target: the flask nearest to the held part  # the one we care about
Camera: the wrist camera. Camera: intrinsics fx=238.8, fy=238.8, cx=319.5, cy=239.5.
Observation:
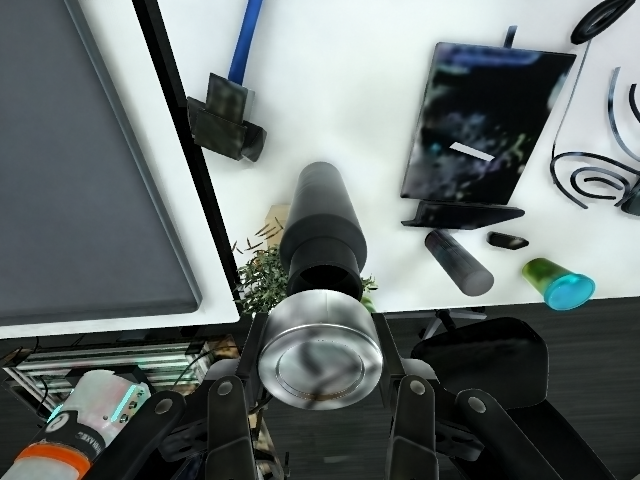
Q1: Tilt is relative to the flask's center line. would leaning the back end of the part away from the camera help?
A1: yes
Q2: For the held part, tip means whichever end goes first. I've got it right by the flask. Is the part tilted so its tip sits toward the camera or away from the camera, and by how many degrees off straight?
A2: Tip away from the camera, 3.3°
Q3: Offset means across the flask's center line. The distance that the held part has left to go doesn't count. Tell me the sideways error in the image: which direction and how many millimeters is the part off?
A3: Left, 3.3 mm
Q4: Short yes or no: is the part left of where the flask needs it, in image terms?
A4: Yes
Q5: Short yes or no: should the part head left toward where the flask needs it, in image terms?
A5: No
